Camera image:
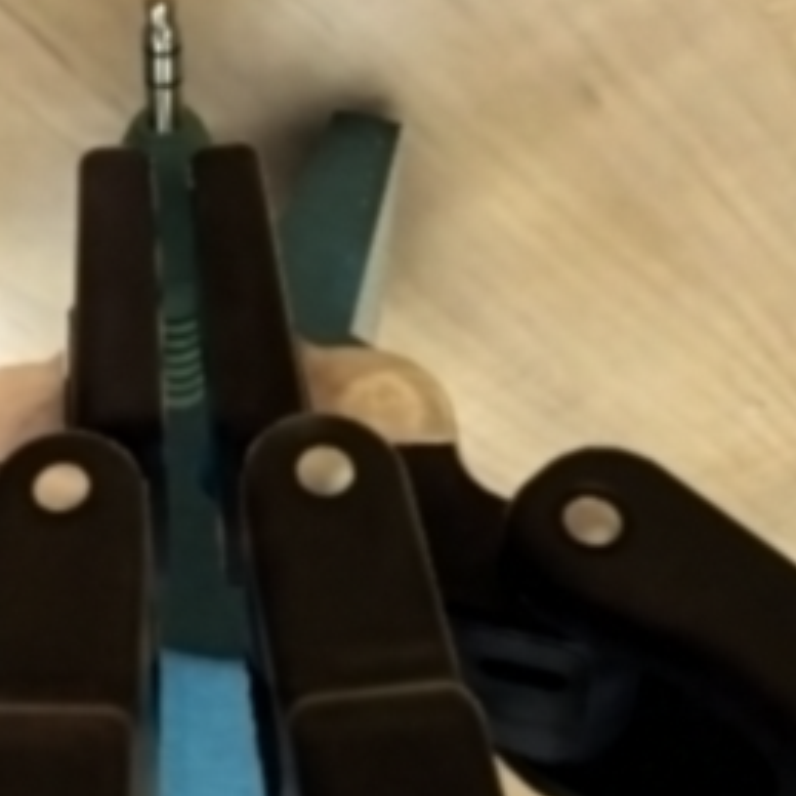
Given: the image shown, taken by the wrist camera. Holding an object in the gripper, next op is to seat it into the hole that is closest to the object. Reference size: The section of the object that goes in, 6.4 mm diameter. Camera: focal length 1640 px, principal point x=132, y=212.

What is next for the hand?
Swing the object's rear end 5° toward the camera, pivoting on its leading end. Move the object 6.5 mm right and 4.4 mm toward the camera. Then push it straight in.
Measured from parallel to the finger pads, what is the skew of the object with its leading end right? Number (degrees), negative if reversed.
0
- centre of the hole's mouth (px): x=238, y=468
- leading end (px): x=178, y=388
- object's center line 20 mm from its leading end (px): x=171, y=251
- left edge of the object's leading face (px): x=151, y=388
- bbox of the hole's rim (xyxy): [193, 430, 284, 506]
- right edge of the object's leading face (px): x=205, y=387
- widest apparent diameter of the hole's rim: 91 px
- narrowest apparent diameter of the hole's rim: 75 px
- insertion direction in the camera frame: [0.04, 0.69, 0.73]
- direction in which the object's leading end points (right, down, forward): [0.05, 0.75, 0.66]
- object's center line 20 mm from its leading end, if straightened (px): x=174, y=264
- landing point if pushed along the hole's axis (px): x=179, y=435
